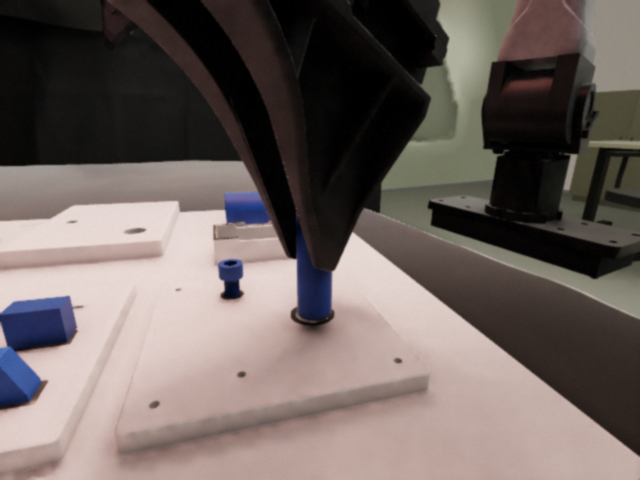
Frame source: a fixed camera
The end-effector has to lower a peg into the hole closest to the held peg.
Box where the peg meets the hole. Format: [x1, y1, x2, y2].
[250, 260, 360, 370]
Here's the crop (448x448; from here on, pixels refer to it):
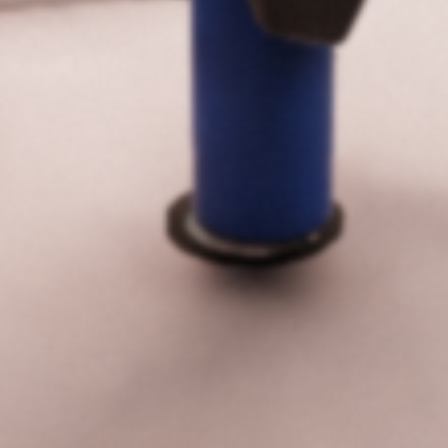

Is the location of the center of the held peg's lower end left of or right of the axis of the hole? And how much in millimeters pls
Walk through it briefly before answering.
Lower end at (262, 214), hole at (254, 218)
Gap along the axis ≈ 4.9 mm
Pushed straight in, it lands at (262, 251)
Its miss has a component of 7.7 px right
Scale that way ≈ 8.35 px/mm
Offset = 7.7 / 8.35 = 0.9 mm
Answer: right, 0.9 mm

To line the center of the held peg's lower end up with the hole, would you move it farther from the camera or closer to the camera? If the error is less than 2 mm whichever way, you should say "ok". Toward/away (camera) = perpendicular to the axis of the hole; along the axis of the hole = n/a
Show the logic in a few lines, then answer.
Lower end at (262, 214), hole at (254, 218)
Gap along the axis ≈ 4.9 mm
Pushed straight in, it lands at (262, 251)
Its miss has a component of 33.3 px closer to the camera
Scale that way ≈ 4.3 px/mm
Offset = 33.3 / 4.3 = 7.7 mm
Answer: farther

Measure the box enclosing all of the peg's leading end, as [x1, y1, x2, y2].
[193, 182, 332, 250]

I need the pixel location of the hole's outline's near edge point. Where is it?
(254, 255)

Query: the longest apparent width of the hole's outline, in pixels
140 px

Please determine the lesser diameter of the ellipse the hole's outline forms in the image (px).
71 px

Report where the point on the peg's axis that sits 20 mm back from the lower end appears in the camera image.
(262, 55)

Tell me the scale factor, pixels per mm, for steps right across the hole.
8.2

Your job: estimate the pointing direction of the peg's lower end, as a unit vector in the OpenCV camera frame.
[0.00, 0.96, 0.29]

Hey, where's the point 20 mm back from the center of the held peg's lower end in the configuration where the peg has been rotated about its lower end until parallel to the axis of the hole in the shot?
(263, 56)

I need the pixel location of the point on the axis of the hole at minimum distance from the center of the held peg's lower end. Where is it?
(255, 182)
